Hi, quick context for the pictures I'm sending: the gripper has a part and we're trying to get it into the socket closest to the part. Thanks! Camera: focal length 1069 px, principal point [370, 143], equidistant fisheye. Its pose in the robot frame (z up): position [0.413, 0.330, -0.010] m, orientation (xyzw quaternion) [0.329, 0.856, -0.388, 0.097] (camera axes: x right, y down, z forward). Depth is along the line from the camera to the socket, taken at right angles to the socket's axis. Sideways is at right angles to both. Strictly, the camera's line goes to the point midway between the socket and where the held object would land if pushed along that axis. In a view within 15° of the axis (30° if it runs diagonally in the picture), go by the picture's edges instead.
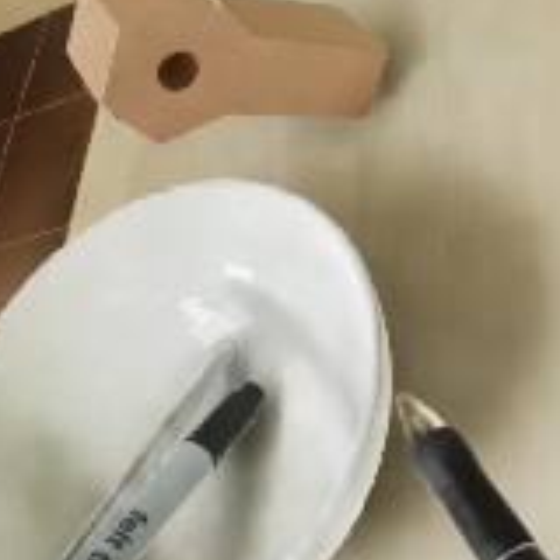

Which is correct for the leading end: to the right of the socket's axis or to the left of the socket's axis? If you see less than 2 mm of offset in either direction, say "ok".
left
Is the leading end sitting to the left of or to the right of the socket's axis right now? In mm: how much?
6.9 mm left
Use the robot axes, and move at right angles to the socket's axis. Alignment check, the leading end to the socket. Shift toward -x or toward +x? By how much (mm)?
7.0 mm -x
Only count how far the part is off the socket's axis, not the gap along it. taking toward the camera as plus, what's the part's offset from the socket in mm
-2.1 mm
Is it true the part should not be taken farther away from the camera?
Yes
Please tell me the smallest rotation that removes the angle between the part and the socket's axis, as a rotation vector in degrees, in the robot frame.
[3, 0, 4]
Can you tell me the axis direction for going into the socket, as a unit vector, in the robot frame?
[0.00, -1.00, 0.00]
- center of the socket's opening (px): [178, 71]
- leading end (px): [401, 395]
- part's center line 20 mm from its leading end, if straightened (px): [451, 457]
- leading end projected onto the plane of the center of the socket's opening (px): [164, 89]
